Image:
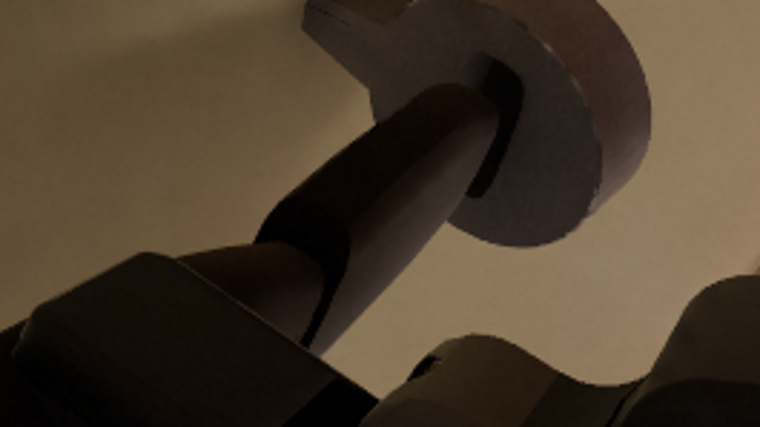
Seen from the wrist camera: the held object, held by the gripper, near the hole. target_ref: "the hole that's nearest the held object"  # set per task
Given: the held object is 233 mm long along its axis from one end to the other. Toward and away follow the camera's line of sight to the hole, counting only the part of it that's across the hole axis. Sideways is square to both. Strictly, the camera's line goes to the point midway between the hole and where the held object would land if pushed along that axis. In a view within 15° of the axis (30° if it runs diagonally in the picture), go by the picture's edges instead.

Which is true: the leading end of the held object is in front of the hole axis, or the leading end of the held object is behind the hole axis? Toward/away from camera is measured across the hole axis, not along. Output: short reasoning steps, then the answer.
Leading end at (446, 152), hole at (477, 127)
Gap along the axis ≈ 8.4 mm
Pushed straight in, it lands at (472, 132)
Its miss has a component of 6.8 px away from the viewer
Scale that way ≈ 3.62 px/mm
Offset = 6.8 / 3.62 = 1.9 mm
=> Behind
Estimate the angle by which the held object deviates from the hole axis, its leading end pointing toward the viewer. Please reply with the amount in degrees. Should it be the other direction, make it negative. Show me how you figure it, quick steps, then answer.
If it were straight, the held object would be seen about 47° from end-on
It's seen about 25° from end-on
Its tail end leans 47 - 25 = 22° toward the viewer, so its leading end points away from the viewer
=> -22
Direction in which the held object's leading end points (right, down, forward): [0.40, -0.30, 0.87]
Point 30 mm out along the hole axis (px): (382, 201)
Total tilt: 23 degrees
